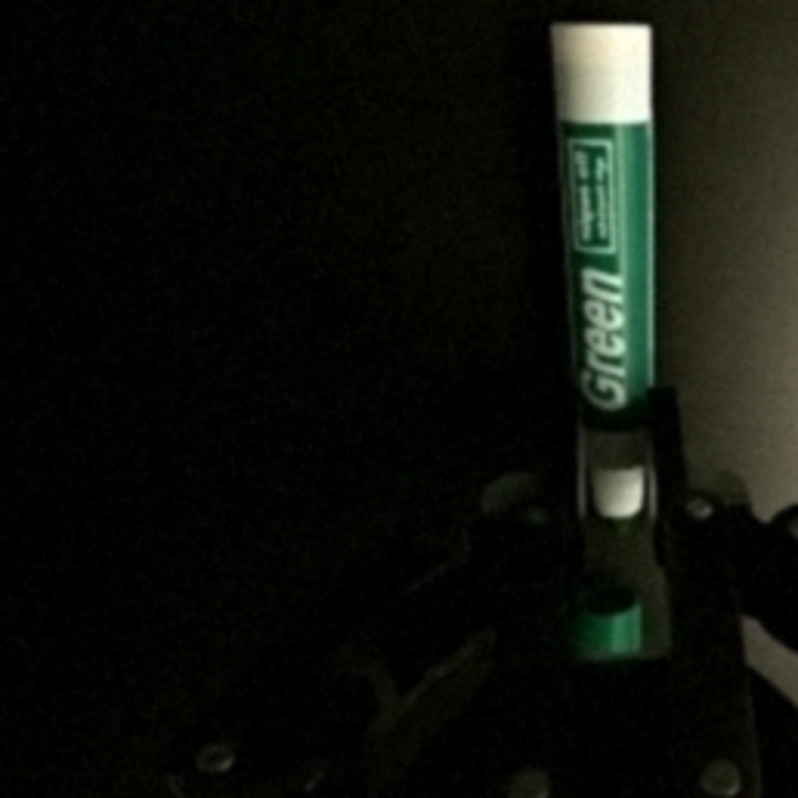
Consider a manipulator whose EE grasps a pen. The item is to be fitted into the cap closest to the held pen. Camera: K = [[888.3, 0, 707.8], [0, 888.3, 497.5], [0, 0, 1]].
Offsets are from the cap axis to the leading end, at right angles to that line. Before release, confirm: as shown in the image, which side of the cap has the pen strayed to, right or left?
Right
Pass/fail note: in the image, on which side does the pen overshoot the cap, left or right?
Right
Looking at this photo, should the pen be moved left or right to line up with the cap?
It should be moved left.
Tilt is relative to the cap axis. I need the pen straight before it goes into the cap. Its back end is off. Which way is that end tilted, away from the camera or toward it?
Toward the camera.
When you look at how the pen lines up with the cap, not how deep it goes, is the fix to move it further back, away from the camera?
No
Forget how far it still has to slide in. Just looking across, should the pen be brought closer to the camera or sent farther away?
closer
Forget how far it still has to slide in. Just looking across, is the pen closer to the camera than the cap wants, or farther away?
farther away
